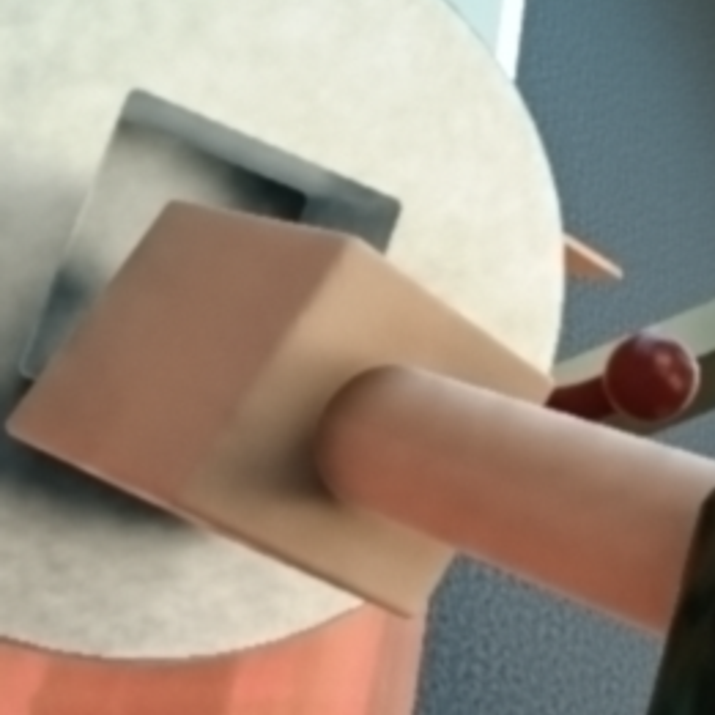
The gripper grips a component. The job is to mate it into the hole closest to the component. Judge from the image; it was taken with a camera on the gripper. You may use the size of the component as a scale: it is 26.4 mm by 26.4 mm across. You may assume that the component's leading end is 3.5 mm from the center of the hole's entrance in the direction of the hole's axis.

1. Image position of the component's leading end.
(204, 375)
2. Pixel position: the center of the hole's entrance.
(227, 280)
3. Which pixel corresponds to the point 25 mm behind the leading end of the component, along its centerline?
(339, 420)
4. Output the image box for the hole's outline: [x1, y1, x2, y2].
[15, 84, 404, 453]
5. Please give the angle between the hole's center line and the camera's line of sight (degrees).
23
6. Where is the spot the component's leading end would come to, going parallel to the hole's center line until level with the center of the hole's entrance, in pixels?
(189, 372)
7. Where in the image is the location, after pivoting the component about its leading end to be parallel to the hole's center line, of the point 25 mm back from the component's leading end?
(324, 406)
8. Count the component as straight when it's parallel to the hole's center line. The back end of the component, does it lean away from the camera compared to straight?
Yes
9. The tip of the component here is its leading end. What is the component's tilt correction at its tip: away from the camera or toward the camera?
The tip needs 4° away from the camera.
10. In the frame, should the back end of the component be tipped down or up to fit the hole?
up
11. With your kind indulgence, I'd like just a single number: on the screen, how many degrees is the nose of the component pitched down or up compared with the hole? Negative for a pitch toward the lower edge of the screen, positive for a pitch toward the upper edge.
+2°
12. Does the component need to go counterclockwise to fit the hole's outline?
Yes
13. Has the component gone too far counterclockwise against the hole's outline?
No
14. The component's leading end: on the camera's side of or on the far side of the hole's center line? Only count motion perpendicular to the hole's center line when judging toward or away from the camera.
camera's side
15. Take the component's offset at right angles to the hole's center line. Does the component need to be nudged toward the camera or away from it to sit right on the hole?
Away from it
